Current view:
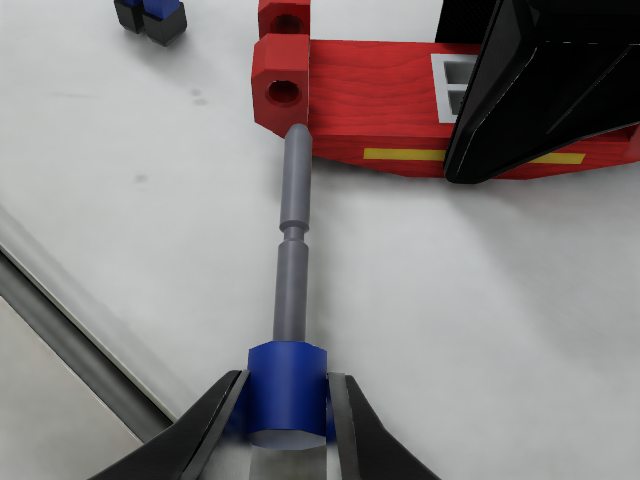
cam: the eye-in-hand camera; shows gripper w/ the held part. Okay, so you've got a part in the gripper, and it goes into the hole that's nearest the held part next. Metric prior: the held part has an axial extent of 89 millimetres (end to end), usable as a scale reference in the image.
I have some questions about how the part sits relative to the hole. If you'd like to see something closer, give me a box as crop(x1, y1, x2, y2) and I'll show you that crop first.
crop(160, 0, 440, 280)
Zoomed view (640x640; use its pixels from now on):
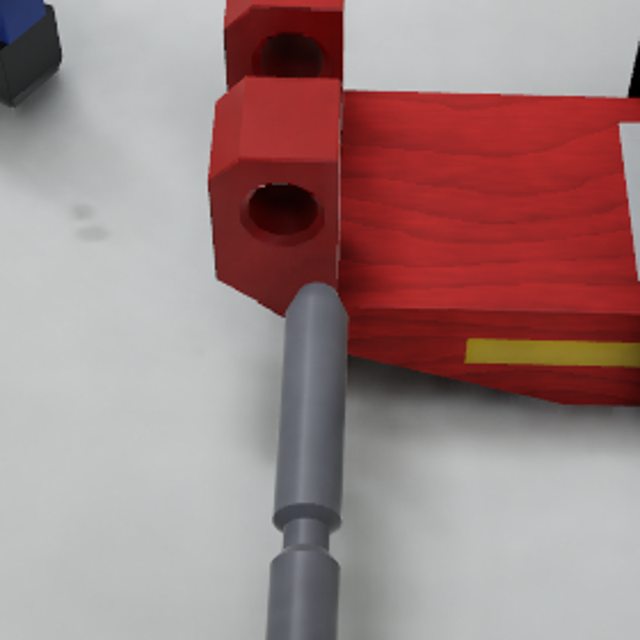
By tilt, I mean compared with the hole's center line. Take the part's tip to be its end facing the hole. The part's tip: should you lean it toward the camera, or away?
away
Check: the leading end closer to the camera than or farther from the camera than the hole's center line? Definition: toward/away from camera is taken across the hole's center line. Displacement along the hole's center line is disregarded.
Farther
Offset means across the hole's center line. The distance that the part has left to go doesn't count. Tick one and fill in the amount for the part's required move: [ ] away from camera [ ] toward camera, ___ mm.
Toward camera, 7 mm
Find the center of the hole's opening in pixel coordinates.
x=291, y=63
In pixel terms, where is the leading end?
x=317, y=293
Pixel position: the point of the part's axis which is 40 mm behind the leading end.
x=305, y=565
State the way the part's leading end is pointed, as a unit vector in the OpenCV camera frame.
[0.02, -0.86, 0.51]
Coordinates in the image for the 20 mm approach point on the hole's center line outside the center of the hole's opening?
x=285, y=166
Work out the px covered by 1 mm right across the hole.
7.4
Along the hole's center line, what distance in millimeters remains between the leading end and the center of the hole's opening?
35 mm
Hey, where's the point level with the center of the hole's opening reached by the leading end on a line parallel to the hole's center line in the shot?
x=324, y=108
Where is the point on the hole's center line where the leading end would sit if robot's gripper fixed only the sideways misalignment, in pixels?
x=280, y=250
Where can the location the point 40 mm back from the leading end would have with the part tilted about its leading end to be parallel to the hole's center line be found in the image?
x=308, y=560
